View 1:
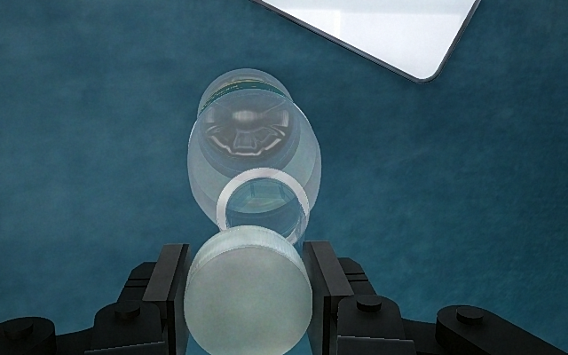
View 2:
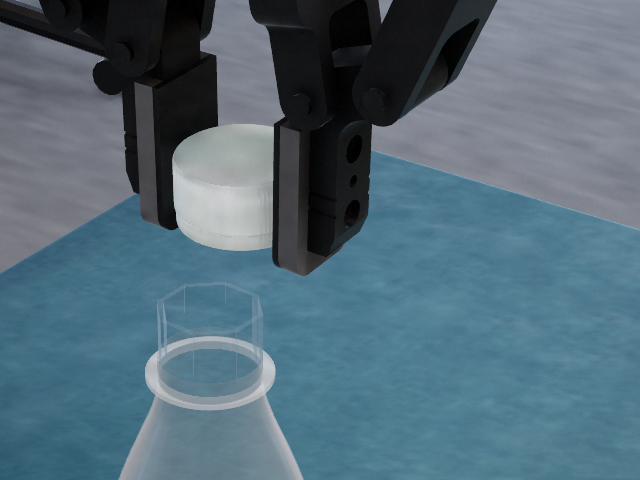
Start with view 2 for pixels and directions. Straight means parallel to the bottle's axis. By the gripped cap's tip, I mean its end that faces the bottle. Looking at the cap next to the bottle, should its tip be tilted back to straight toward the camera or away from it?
Its tip should be tilted back toward the camera.

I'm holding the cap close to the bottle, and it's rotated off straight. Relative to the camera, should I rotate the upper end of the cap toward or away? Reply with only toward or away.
away

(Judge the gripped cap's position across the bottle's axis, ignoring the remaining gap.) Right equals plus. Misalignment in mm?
7.8 mm
